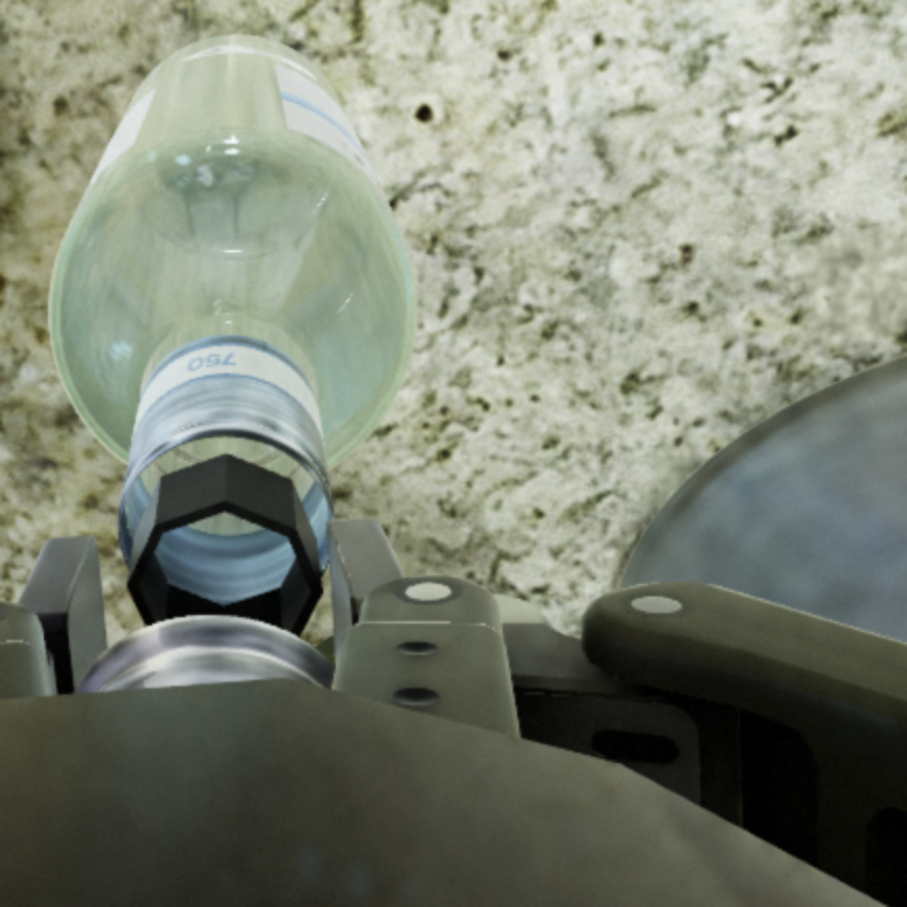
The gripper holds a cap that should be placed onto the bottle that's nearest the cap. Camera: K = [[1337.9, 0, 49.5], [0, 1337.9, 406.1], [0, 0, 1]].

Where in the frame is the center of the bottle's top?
[224, 588]

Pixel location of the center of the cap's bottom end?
[212, 725]

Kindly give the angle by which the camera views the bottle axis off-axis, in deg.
28.8 degrees

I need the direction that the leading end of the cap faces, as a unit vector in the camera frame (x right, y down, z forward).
[0.09, -0.48, 0.87]

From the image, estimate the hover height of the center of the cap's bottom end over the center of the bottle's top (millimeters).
32.1 mm

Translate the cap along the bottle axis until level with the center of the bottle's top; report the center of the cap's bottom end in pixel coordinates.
[217, 576]

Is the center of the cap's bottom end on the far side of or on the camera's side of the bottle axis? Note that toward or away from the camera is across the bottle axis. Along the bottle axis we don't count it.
camera's side

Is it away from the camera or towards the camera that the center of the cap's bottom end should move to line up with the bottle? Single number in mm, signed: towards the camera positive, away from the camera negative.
-1.7

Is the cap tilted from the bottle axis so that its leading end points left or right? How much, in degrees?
left, 1.8 degrees

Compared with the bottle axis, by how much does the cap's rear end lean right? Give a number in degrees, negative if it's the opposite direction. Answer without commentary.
+1.8

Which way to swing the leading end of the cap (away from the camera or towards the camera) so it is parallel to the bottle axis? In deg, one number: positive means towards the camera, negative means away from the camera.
-7.9
